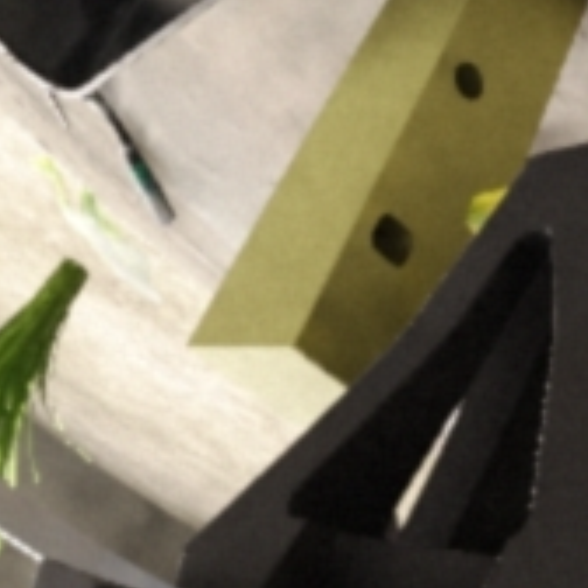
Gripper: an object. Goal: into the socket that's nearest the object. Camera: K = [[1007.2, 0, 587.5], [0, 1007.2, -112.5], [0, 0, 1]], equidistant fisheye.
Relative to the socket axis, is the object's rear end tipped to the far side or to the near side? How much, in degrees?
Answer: Hard to tell from this view: somewhere between 1° to the near side and 28° to the far side. I'd look again from closer, or from another side.
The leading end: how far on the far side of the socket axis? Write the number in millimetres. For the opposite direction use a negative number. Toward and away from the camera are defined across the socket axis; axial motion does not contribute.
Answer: 0
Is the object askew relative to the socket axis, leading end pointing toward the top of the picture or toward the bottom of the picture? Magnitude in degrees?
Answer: Can't tell exactly from this view: probably between 4° up and 25° down. A closer look or another angle would help.
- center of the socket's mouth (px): [393, 240]
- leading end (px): [480, 222]
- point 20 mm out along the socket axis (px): [476, 226]
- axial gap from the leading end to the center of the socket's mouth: 21 mm
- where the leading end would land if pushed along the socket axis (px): [393, 237]
